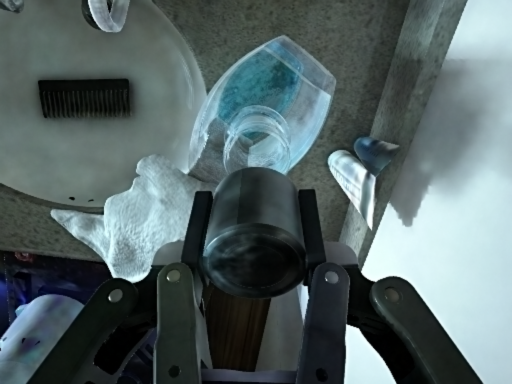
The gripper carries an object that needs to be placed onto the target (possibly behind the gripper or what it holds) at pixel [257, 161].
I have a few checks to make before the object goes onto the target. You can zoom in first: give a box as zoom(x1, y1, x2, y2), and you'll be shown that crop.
zoom(150, 100, 350, 300)
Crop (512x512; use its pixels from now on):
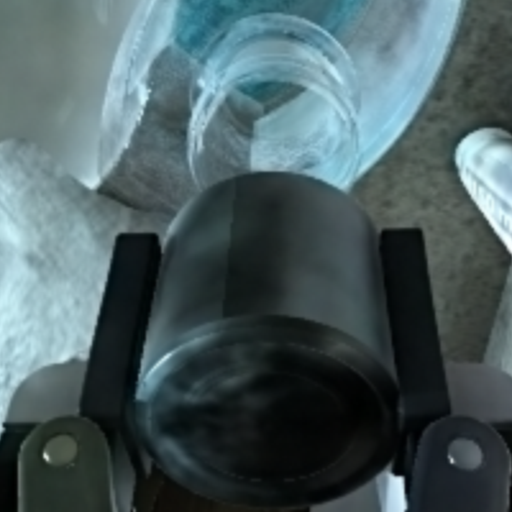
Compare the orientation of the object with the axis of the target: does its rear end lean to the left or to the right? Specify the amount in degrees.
Left, 1 degree
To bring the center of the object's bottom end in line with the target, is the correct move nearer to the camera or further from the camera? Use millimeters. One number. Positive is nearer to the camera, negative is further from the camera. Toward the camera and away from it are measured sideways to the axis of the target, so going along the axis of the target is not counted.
17.1
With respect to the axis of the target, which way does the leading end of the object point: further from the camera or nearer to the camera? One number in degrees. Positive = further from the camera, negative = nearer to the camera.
-8
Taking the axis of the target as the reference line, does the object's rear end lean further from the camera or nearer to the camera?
Further
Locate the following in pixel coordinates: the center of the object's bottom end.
(273, 264)
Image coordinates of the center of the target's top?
(274, 156)
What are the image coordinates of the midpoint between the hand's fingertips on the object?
(273, 260)
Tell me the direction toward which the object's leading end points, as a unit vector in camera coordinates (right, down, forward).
[0.02, -0.56, 0.83]
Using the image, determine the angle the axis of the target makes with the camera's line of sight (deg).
20 degrees
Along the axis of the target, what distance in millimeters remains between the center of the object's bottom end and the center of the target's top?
14.0 mm
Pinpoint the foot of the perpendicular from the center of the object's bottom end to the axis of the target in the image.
(274, 182)
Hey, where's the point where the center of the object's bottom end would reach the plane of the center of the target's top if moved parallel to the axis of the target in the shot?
(273, 233)
